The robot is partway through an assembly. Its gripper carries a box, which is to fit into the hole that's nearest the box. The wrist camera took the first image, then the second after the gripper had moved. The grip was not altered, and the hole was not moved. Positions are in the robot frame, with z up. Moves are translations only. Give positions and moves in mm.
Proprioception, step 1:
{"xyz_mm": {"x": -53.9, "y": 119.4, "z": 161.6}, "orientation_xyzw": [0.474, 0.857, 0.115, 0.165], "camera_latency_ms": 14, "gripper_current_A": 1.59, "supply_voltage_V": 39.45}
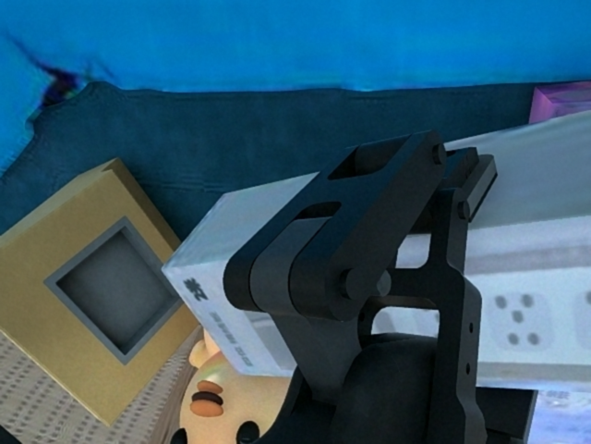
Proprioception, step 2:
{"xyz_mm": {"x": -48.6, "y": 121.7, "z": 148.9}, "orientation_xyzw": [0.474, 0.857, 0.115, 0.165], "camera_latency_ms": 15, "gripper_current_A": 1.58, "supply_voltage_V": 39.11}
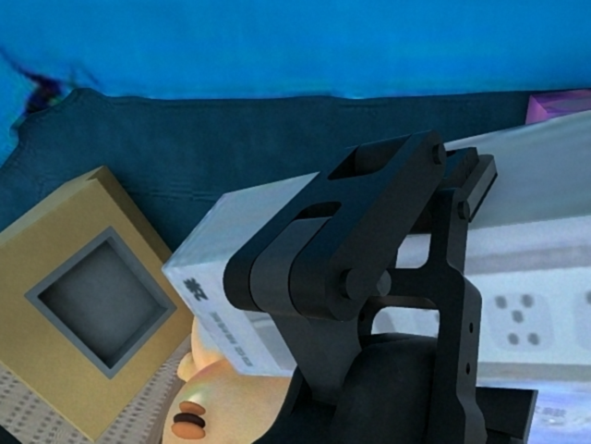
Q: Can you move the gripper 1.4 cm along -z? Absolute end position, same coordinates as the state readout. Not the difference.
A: {"x": -48.6, "y": 121.7, "z": 134.9}
